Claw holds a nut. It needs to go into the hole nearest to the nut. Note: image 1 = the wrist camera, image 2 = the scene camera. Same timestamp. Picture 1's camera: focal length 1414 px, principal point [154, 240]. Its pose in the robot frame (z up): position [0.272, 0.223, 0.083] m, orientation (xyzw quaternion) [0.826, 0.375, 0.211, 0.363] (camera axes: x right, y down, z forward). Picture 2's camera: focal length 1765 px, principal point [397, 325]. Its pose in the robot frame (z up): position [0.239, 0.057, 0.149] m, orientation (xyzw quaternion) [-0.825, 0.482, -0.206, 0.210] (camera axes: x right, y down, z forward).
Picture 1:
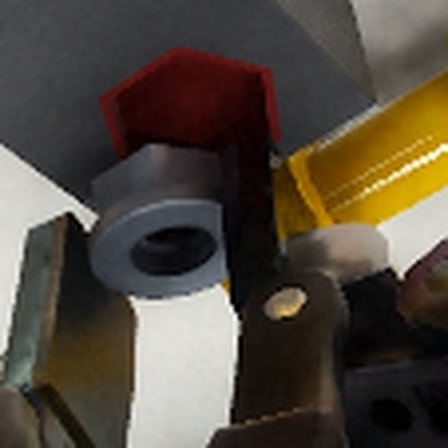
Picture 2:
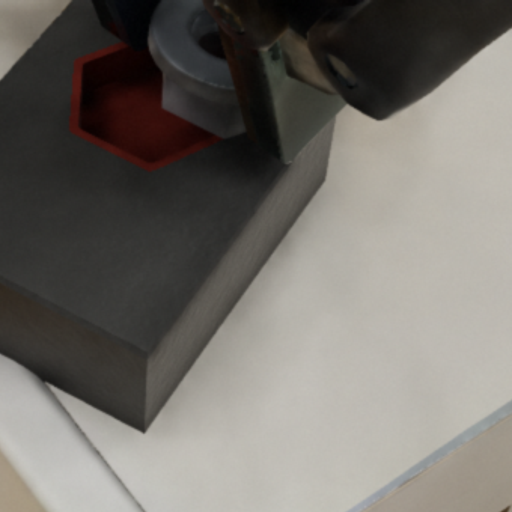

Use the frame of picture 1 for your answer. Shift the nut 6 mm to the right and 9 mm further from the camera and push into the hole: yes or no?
No. That move goes the wrong way. Tilt the nut's rear end 4° to the left and 5° nearer to the camera, pivoting on its leading end. Move the nut 6 mm to the right and 9 mm nearer to the camera. Then slide it straight in.
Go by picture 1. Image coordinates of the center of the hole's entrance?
[191, 119]
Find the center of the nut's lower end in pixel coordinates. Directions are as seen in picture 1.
[160, 186]
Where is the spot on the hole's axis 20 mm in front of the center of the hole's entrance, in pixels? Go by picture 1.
[205, 225]
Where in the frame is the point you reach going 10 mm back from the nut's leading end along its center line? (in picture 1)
[171, 242]
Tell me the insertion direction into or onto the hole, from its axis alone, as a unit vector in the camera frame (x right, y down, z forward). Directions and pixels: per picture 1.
[-0.08, -0.76, 0.65]
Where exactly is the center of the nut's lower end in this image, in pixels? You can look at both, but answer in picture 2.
[223, 90]
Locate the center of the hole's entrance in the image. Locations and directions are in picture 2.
[153, 98]
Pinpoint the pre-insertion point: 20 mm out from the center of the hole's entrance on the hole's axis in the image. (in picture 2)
[156, 7]
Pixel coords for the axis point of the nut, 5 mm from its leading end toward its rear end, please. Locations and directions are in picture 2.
[227, 66]
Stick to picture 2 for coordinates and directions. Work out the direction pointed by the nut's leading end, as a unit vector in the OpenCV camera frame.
[-0.18, 0.63, 0.76]
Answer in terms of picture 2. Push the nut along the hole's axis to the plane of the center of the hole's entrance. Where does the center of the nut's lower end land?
[222, 107]
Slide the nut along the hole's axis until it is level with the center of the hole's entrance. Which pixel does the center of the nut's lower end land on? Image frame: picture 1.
[157, 166]
